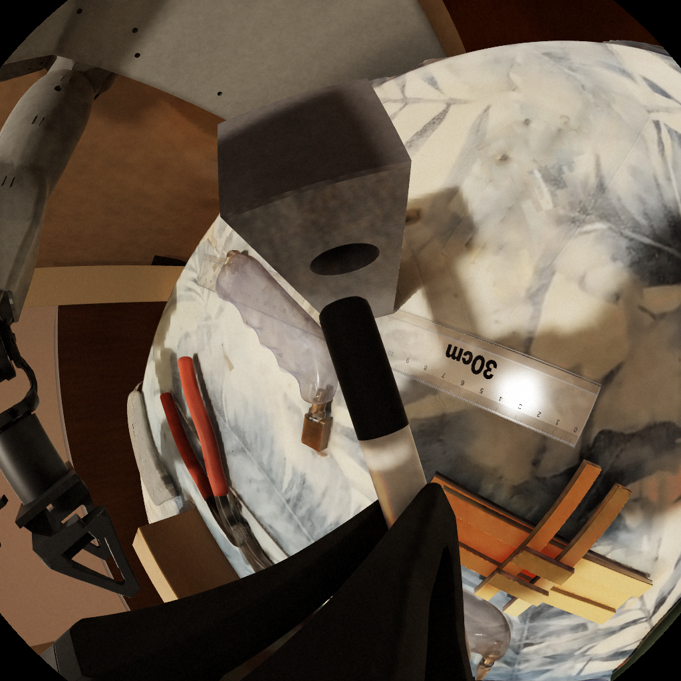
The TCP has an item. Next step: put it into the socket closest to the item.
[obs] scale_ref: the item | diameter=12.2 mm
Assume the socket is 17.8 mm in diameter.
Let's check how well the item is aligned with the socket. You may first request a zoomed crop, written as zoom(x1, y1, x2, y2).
zoom(90, 90, 450, 450)
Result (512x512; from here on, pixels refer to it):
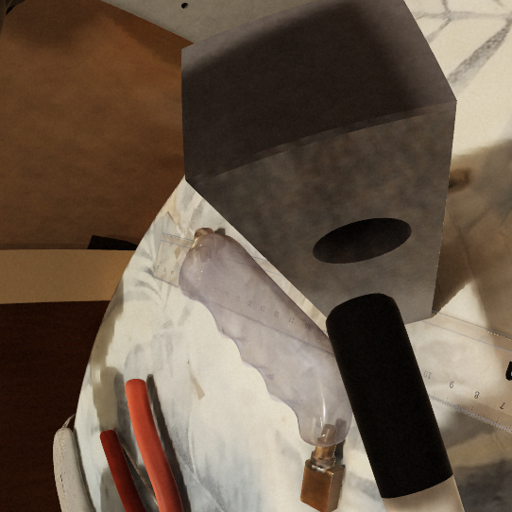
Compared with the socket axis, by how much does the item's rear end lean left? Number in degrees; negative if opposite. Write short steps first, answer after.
Leading end at (357, 305)
30 mm back along its center line: (416, 481)
If it were straight, that would be at (400, 486)
The difference has a component of 15.8 px right
At about 6.32 px/mm, that's 15.8 / 6.32 = 2.5 mm
Its rear end leans asin(2.5 / 30) = 5° that way, so its leading end points left
=> -5
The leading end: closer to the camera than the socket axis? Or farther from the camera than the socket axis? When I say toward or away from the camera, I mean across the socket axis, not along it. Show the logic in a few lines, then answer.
Leading end at (357, 305), socket at (362, 242)
Gap along the axis ≈ 11.5 mm
Pushed straight in, it lands at (342, 242)
Its miss has a component of 5.2 px closer to the camera
Scale that way ≈ 2.25 px/mm
Offset = 5.2 / 2.25 = 2.3 mm
=> Closer
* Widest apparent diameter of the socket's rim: 102 px
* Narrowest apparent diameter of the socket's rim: 39 px
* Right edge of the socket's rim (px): (411, 231)
